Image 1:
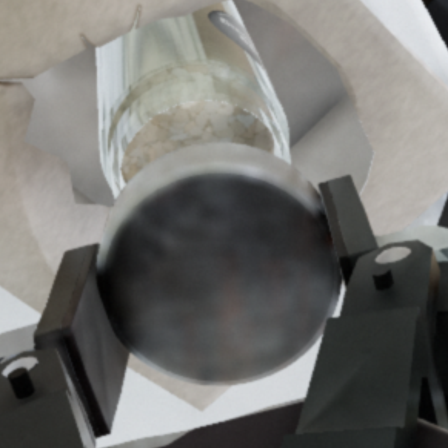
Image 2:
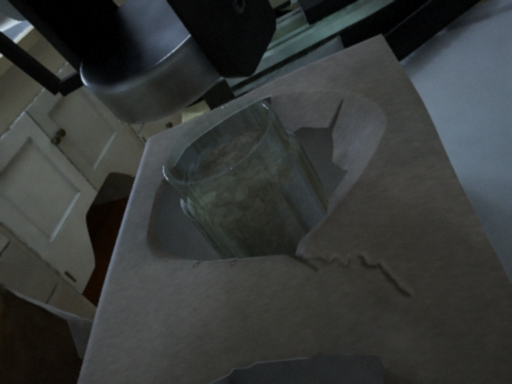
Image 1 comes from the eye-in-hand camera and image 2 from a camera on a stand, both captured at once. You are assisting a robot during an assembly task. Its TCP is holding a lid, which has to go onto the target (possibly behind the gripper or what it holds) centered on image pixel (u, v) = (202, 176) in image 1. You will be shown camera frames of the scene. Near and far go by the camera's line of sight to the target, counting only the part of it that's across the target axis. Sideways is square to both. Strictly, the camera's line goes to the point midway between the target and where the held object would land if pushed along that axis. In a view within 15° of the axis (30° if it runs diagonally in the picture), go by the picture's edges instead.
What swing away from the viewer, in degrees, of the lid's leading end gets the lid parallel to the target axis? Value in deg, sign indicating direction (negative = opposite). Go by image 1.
-9.7
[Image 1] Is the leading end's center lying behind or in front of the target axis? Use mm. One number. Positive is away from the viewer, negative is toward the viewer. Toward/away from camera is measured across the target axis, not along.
2.9
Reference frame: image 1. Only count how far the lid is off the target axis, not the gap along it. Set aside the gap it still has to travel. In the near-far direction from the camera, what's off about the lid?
It's too far from the camera.
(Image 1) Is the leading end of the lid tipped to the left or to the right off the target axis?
right
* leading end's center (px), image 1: [219, 252]
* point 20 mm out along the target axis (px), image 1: [213, 223]
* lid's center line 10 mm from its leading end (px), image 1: [219, 274]
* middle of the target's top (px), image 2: [216, 138]
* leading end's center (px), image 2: [175, 61]
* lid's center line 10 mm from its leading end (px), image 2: [153, 32]
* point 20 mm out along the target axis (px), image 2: [181, 85]
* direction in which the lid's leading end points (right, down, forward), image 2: [0.46, 0.54, 0.71]
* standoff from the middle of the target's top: 26.0 mm
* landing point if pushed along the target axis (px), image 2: [222, 132]
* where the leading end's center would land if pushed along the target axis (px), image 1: [204, 188]
